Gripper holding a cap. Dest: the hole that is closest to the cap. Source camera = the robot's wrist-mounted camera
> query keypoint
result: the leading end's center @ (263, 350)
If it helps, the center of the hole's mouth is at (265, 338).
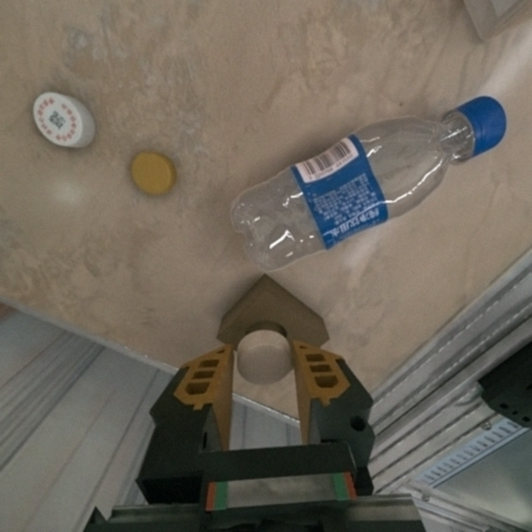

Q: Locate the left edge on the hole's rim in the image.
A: (243, 338)

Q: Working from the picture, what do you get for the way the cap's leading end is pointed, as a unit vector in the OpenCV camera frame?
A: [-0.06, -0.41, 0.91]

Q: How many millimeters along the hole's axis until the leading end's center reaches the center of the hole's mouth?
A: 31.4 mm

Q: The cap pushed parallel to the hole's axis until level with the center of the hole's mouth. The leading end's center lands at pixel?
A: (264, 322)

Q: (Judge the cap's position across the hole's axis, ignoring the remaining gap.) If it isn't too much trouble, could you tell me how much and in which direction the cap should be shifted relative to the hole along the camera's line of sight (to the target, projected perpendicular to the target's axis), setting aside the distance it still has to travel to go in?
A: 15.9 mm away from the camera

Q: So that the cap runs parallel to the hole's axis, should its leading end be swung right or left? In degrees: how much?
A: Right, 3°

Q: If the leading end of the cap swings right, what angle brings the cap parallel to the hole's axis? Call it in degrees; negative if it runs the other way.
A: +3

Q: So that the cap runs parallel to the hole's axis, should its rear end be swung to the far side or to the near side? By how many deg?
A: 0°

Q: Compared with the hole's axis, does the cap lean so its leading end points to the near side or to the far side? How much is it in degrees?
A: 0°

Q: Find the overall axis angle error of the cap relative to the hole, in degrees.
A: 3°
